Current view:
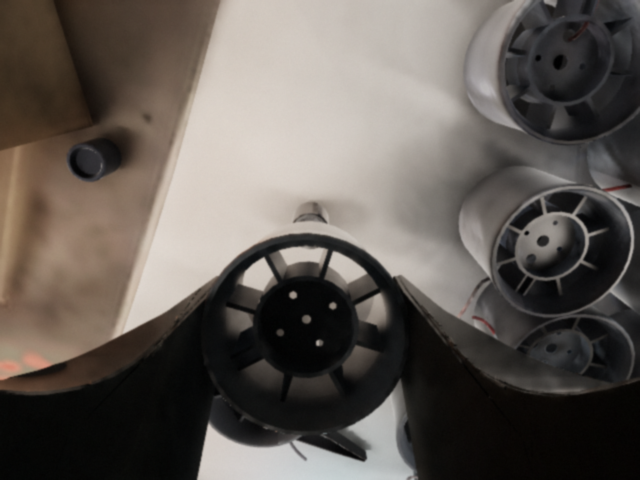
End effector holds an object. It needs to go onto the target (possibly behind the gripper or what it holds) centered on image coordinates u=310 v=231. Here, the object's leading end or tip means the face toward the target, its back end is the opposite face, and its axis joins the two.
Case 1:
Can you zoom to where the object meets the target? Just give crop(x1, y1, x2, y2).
crop(130, 170, 390, 430)
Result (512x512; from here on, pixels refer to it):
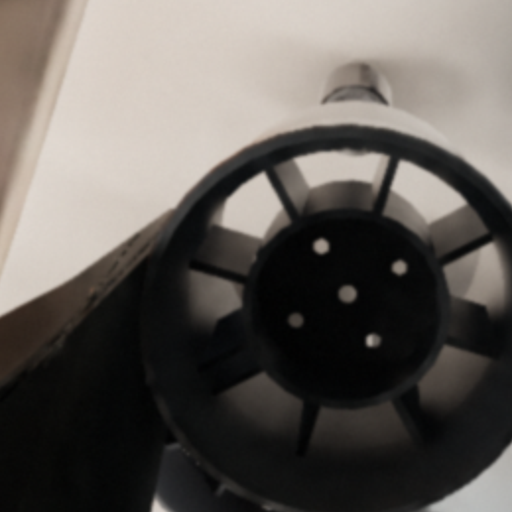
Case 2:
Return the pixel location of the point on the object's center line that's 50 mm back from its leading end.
(344, 331)
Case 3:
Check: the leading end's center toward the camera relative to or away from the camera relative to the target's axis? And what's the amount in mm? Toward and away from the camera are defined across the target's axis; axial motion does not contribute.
Away, 8.0 mm
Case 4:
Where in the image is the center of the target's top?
(354, 121)
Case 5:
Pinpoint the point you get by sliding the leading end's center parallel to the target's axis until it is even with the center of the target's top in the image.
(354, 153)
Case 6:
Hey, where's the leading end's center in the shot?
(351, 236)
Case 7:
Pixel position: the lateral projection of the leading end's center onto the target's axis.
(352, 198)
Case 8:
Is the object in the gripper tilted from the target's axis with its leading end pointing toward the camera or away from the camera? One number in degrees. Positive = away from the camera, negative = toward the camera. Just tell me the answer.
12
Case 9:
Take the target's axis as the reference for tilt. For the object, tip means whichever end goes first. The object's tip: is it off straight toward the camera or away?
Away, by 12°.
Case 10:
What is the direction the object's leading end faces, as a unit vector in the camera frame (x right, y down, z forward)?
[-0.01, -0.15, 0.99]
